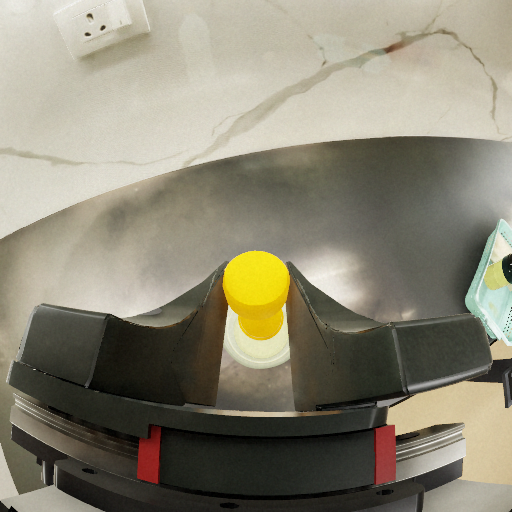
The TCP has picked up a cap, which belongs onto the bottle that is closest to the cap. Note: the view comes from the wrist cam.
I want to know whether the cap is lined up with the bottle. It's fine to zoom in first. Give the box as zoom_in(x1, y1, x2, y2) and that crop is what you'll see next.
zoom_in(210, 250, 340, 380)
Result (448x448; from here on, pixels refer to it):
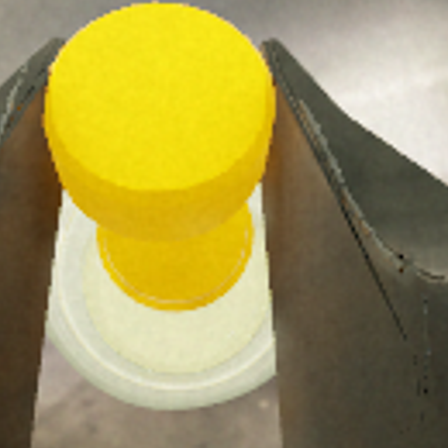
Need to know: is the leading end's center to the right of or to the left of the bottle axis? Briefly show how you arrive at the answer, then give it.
Leading end at [160, 143], bottle at [175, 229]
Gap along the axis ≈ 33.1 mm
Pushed straight on, it lands at [163, 179]
Its miss has a component of 11.9 px left
Scale that way ≈ 5.29 px/mm
Offset = 11.9 / 5.29 = 2.2 mm
=> left
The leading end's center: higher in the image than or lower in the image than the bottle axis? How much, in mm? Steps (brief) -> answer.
Leading end at [160, 143], bottle at [175, 229]
Gap along the axis ≈ 33.1 mm
Pushed straight on, it lands at [163, 179]
Its miss has a component of 50.3 px toward the top of the picture
Scale that way ≈ 5.2 px/mm
Offset = 50.3 / 5.2 = 9.7 mm
=> 9.7 mm higher
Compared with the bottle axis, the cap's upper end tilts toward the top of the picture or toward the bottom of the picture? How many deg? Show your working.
Leading end at [160, 143]
10 mm back along its center line: [158, 112]
If it were straight, that would be at [159, 128]
The difference has a component of 17.0 px toward the top of the picture
At about 6.79 px/mm, that's 17.0 / 6.79 = 2.5 mm
Its upper end leans asin(2.5 / 10) = 14° that way, so its leading end points toward the bottom of the picture
=> 14 degrees up
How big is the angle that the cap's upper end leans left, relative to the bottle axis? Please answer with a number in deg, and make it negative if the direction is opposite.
0
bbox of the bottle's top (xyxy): [104, 160, 246, 300]
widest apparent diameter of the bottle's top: 144 px
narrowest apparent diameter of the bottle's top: 140 px
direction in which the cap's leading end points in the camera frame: [0.02, 0.57, 0.82]
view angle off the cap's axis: 27 degrees
